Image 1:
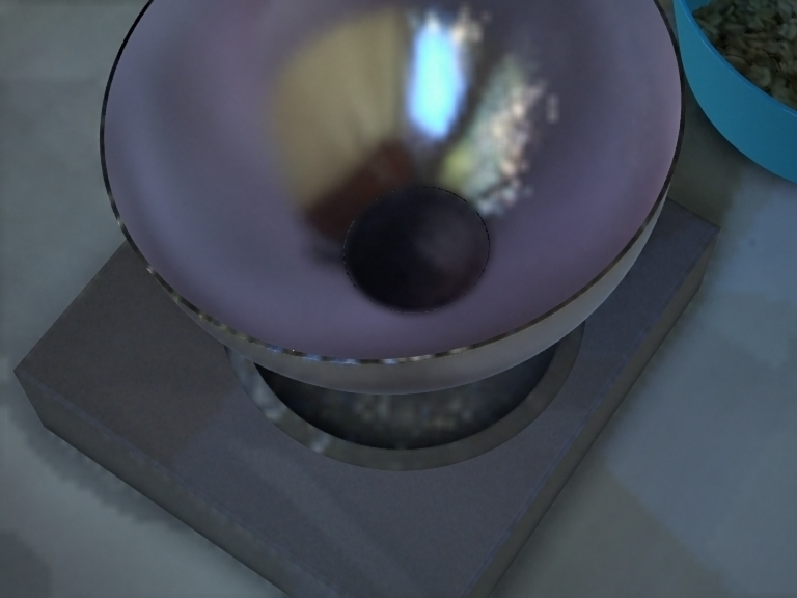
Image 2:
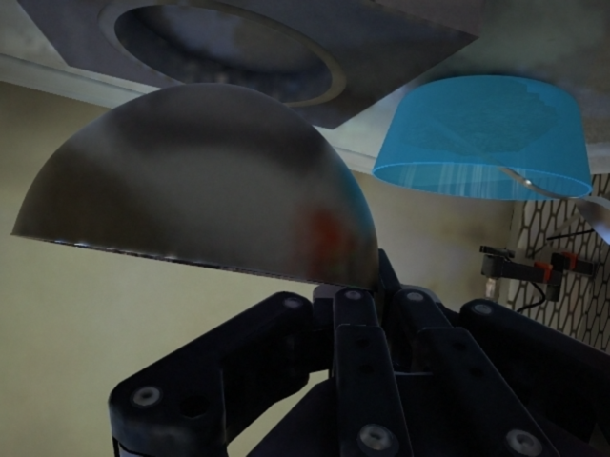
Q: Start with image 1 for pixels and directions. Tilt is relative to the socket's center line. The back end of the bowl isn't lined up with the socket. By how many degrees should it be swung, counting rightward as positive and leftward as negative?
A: +6°

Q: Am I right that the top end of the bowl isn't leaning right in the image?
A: Yes

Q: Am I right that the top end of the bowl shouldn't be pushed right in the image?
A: No

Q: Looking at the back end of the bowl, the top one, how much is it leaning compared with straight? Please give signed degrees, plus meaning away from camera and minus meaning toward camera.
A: +2°

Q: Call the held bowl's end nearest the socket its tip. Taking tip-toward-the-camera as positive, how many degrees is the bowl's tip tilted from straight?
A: 2 degrees

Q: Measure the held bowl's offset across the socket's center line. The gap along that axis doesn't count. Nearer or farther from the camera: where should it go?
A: nearer

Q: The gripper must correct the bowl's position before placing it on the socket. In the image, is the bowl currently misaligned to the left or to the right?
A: To the right

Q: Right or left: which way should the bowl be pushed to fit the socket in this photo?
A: It should be pushed to the left.
